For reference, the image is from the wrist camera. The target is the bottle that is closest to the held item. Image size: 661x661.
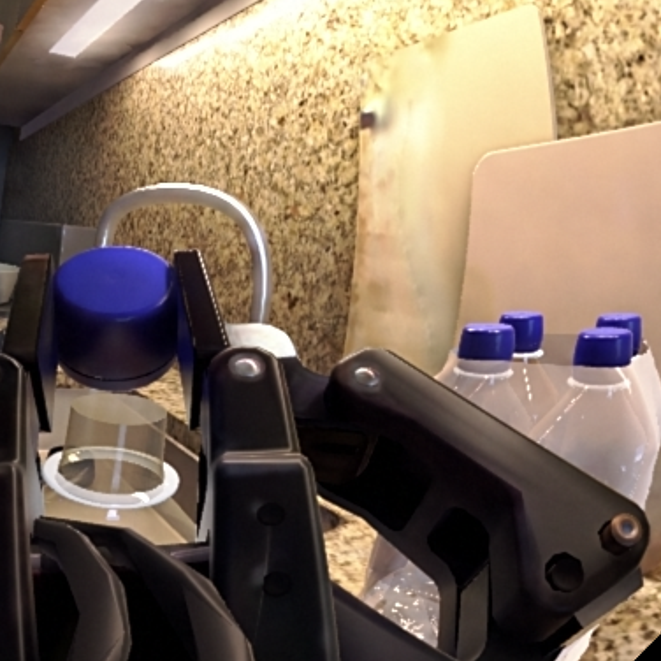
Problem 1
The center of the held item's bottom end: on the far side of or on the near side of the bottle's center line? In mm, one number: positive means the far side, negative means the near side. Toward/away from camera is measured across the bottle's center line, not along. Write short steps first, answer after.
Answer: Bottom at (116, 348), bottle at (119, 407)
Gap along the axis ≈ 14.4 mm
Pushed straight on, it lands at (110, 404)
Its miss has a component of 2.1 px to the far side
Scale that way ≈ 1.27 px/mm
Offset = 2.1 / 1.27 = 1.7 mm
Answer: 1.7
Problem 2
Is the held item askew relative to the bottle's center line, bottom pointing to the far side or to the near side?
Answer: Far side
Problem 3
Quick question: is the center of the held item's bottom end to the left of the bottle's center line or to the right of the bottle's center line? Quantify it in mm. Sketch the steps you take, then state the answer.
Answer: Bottom at (116, 348), bottle at (119, 407)
Gap along the axis ≈ 14.4 mm
Pushed straight on, it lands at (110, 404)
Its miss has a component of 9.1 px left
Scale that way ≈ 4.19 px/mm
Offset = 9.1 / 4.19 = 2.2 mm
Answer: Left, 2.2 mm
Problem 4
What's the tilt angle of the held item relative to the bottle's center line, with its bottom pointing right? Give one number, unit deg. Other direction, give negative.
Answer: 5
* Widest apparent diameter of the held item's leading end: 124 px
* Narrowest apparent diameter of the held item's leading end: 83 px
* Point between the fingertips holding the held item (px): (115, 284)
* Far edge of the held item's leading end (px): (118, 310)
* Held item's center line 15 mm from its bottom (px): (115, 300)
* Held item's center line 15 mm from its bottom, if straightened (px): (122, 287)
